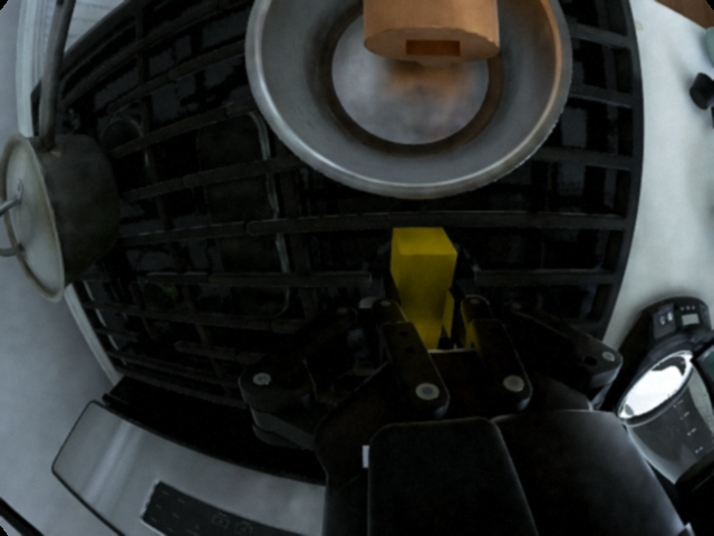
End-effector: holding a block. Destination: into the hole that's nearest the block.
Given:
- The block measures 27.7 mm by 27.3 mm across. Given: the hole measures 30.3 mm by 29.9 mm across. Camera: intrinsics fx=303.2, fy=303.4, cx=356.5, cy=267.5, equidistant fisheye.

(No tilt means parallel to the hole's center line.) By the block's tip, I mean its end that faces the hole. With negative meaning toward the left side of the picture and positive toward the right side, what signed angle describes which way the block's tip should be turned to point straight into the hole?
-1.9°

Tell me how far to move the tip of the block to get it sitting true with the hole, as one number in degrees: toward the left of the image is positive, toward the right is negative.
1.9°

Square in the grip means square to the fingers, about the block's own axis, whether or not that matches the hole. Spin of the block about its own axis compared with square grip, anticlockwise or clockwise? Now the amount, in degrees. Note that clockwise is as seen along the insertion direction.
2.9° clockwise

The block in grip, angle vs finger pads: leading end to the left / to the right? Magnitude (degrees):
0.5° right

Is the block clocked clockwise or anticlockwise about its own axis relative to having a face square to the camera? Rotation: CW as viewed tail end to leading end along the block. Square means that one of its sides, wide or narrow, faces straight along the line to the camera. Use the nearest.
Clockwise

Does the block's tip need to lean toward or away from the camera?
It needs to lean away from the camera.

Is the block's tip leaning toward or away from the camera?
It's leaning toward the camera.

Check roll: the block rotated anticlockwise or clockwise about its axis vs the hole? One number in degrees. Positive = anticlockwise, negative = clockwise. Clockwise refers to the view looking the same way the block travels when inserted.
-18.1

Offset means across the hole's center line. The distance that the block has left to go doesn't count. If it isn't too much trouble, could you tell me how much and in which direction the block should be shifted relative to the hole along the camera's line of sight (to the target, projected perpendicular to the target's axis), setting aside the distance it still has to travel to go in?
21 mm away from the camera

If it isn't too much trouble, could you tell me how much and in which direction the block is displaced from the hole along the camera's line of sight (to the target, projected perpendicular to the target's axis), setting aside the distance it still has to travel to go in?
21 mm toward the camera
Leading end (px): (423, 239)
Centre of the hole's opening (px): (431, 48)
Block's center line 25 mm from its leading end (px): (418, 280)
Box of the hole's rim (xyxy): [397, 39, 462, 56]
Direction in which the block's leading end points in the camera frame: [-0.01, -0.83, -0.56]
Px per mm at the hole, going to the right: 2.0

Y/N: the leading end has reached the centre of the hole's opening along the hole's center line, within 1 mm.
No
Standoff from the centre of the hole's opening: 97 mm
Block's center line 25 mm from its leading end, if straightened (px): (419, 284)
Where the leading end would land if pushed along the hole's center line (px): (428, 36)
